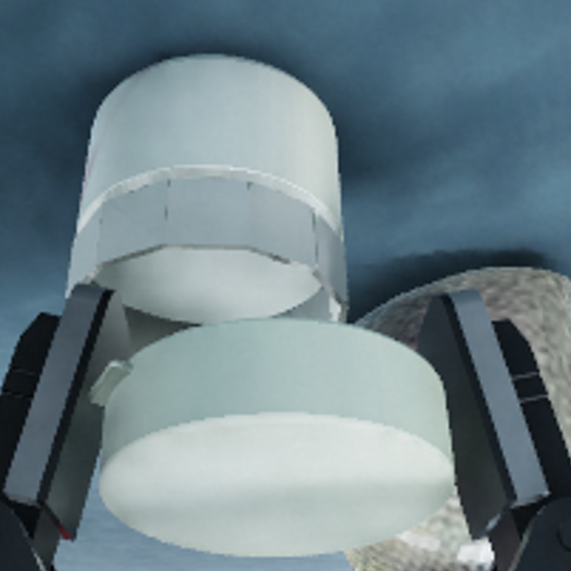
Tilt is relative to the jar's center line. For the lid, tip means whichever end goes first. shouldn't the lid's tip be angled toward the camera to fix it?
yes

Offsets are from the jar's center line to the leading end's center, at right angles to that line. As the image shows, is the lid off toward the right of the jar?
Yes

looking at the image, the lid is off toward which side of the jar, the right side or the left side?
the right side

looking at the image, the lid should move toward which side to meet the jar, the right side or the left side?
the left side

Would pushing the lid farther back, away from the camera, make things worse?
No

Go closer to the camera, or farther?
Farther.
